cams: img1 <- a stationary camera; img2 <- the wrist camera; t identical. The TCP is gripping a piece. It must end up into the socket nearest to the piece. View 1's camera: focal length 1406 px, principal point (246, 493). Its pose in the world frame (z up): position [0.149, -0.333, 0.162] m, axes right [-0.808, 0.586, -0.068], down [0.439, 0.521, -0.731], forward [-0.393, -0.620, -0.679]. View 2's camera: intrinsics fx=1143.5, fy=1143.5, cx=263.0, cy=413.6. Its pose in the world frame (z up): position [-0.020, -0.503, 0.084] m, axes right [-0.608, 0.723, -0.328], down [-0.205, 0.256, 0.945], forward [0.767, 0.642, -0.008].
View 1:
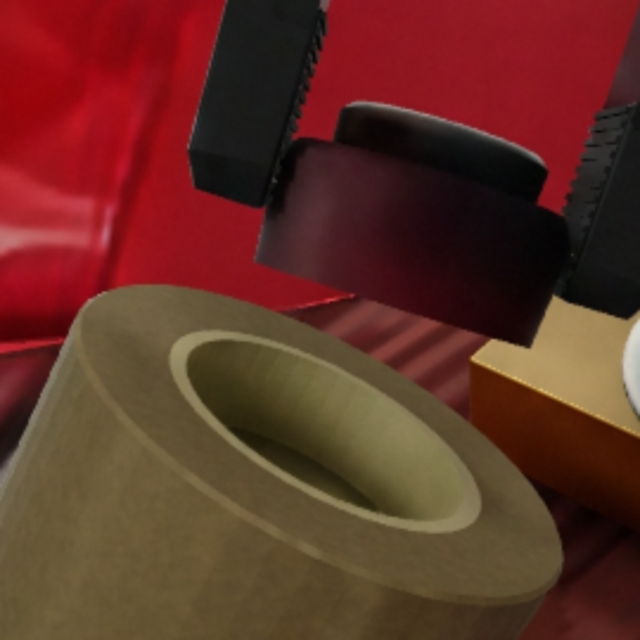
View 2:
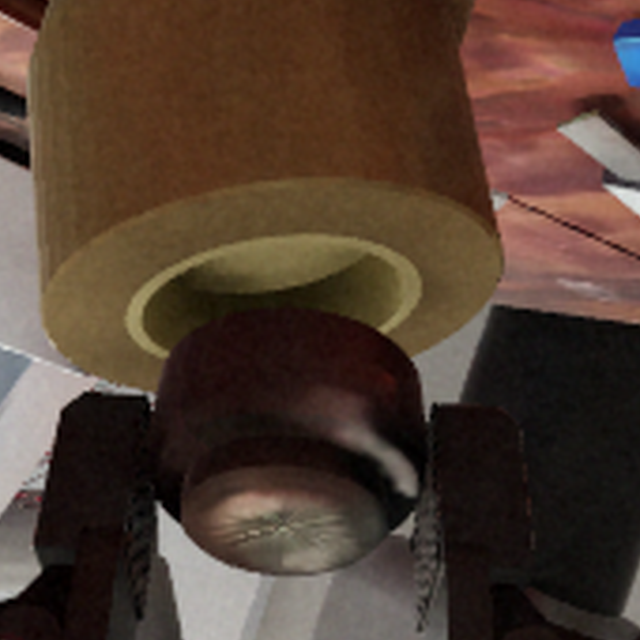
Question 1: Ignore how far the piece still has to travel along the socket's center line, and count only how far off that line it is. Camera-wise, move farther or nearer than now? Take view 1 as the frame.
Nearer

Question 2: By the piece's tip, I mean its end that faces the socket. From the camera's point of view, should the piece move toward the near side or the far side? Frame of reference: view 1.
Toward the near side.

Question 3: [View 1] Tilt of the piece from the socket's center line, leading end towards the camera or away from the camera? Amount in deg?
15 degrees towards

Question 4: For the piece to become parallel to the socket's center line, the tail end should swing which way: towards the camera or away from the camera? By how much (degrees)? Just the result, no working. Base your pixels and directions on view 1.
15 degrees towards

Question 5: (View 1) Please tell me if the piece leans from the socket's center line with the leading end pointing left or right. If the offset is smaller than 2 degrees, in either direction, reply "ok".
Right

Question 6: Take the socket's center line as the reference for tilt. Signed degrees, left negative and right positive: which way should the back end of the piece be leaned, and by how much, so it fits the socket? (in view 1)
+11°

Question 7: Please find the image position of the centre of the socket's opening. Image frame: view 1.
(328, 425)

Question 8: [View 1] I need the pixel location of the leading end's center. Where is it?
(391, 305)

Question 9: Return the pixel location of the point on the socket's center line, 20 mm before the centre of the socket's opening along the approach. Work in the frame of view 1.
(425, 250)

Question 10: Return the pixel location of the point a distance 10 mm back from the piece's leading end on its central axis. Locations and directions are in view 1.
(422, 206)

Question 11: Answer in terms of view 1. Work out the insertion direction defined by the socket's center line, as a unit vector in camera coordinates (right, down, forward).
[-0.43, 0.80, 0.42]

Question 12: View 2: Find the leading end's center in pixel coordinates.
(290, 393)

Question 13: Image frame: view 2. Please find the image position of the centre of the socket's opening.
(274, 310)

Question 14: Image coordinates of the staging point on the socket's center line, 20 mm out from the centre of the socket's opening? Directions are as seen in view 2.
(296, 471)

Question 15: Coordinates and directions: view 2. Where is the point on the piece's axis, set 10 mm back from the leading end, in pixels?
(286, 470)

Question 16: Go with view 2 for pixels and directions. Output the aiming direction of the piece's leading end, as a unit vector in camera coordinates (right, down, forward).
[0.06, -0.81, 0.59]

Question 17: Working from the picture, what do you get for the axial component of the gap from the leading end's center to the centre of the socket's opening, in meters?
0.0125

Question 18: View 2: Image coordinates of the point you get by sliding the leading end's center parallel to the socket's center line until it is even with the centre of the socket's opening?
(275, 291)

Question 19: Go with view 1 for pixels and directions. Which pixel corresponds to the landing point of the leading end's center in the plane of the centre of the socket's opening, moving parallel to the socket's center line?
(333, 409)

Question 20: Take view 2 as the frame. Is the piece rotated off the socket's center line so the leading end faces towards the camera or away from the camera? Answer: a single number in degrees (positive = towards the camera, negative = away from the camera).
-16

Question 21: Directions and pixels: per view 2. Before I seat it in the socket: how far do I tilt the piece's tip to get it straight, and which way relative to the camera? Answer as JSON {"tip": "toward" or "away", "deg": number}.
{"tip": "toward", "deg": 16}

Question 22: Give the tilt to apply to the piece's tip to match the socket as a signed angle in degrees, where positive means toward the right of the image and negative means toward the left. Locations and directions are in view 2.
-9°

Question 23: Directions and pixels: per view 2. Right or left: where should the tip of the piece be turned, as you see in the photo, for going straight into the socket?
left
